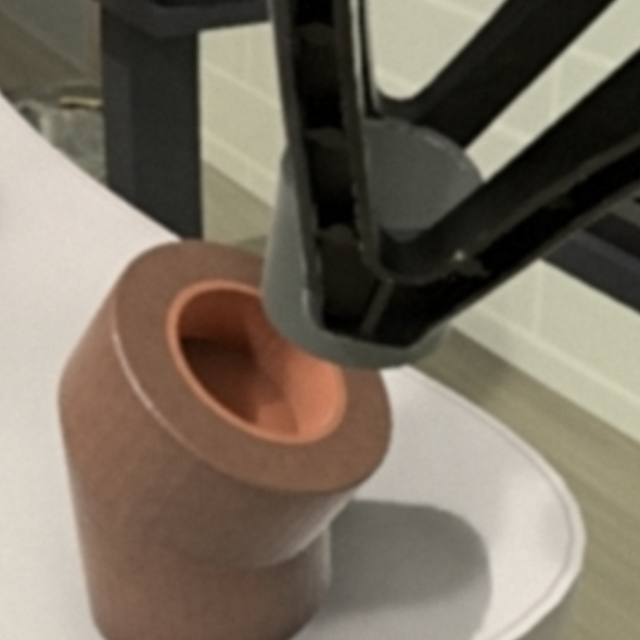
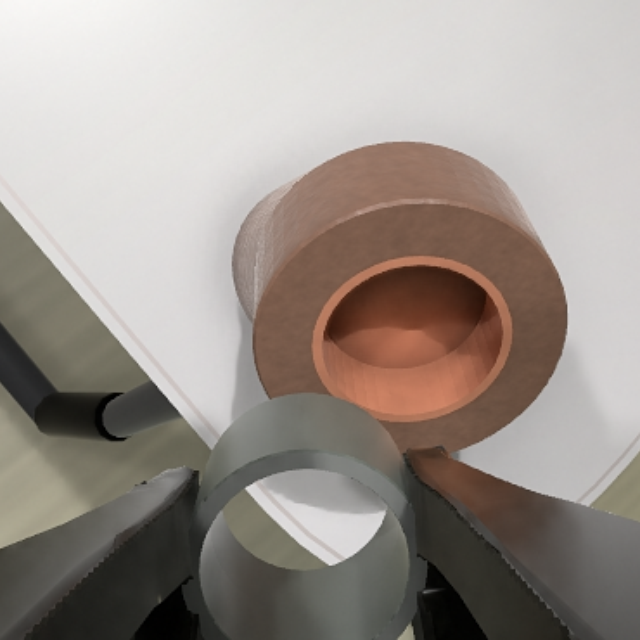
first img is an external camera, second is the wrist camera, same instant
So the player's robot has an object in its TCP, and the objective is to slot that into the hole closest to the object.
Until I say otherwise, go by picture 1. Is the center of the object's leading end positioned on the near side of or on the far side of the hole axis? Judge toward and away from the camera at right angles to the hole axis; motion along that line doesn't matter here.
near side

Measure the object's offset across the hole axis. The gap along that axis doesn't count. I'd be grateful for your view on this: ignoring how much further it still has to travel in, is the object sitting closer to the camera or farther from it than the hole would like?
closer

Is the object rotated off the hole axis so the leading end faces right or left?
right

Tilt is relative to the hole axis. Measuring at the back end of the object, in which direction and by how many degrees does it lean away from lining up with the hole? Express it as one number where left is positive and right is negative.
+20°

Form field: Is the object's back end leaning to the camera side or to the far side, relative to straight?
The back end leans 10° to the camera side.

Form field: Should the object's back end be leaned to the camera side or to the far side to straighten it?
The back end should be leaned 10° to the far side.
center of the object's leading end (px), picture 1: (356, 303)
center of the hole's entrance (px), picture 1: (258, 358)
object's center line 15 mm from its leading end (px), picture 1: (375, 215)
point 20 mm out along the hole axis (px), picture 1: (321, 278)
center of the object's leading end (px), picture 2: (305, 490)
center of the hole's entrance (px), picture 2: (413, 344)
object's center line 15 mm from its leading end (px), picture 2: (305, 541)
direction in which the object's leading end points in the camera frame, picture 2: [-0.10, -0.16, 0.98]
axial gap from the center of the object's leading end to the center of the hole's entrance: 32.3 mm
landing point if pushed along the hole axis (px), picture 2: (299, 345)
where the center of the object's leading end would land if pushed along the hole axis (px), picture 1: (245, 440)

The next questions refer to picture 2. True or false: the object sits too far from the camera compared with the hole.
False

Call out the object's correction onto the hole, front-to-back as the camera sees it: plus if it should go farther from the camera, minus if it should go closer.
+2.9 mm
